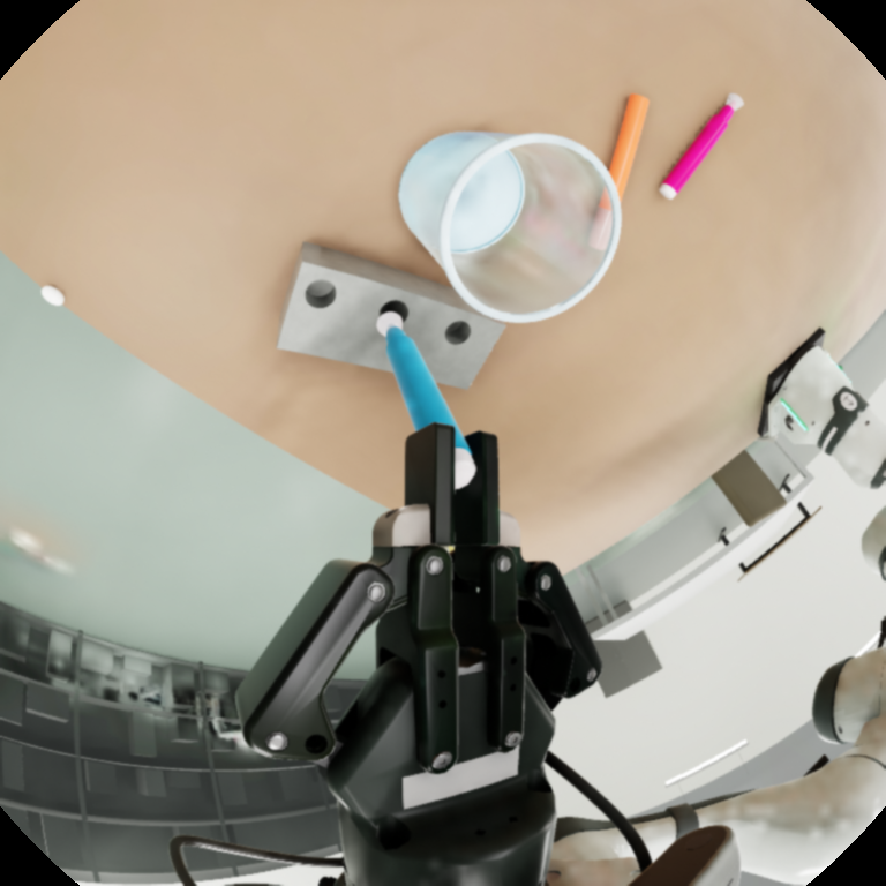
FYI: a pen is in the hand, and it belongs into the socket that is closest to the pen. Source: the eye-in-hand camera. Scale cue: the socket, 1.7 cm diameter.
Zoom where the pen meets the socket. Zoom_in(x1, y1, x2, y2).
zoom_in(330, 270, 450, 390)
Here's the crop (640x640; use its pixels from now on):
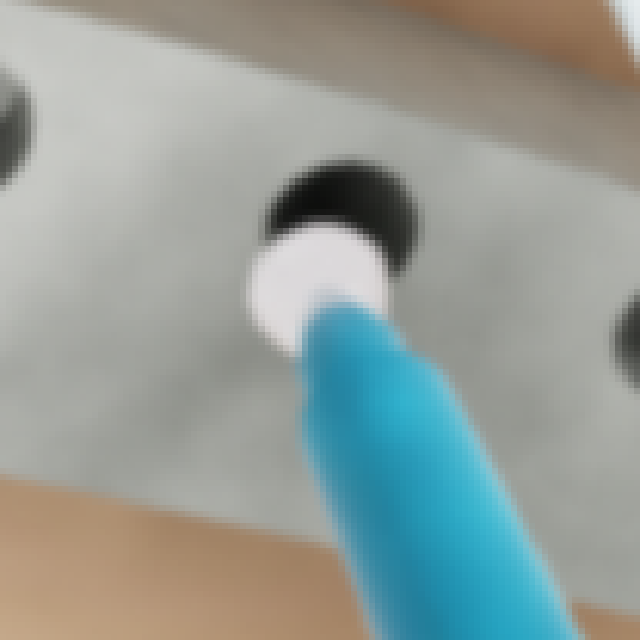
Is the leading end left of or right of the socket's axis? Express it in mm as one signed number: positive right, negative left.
-4.6
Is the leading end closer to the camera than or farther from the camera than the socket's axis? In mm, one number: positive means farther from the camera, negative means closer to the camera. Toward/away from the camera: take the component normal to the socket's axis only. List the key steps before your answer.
Leading end at (315, 281), socket at (341, 233)
Gap along the axis ≈ 2.9 mm
Pushed straight in, it lands at (310, 269)
Its miss has a component of 21.6 px farther from the camera
Scale that way ≈ 7.95 px/mm
Offset = 21.6 / 7.95 = 2.7 mm
Final answer: +2.7
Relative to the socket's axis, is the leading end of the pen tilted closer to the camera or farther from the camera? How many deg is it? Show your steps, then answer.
If it were straight, the pen would be seen about 29° from end-on
It's seen about 25° from end-on
Its back end leans 29 - 25 = 4° closer to the camera, so its leading end points farther from the camera
Final answer: farther, 4°
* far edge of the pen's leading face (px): (338, 334)
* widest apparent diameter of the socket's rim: 158 px
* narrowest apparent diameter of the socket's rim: 135 px
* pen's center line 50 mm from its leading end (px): (411, 497)
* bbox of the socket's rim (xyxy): [263, 162, 418, 301]
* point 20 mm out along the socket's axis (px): (379, 319)
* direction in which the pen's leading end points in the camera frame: [-0.28, -0.63, 0.72]
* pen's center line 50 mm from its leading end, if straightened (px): (419, 537)
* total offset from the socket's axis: 5.4 mm
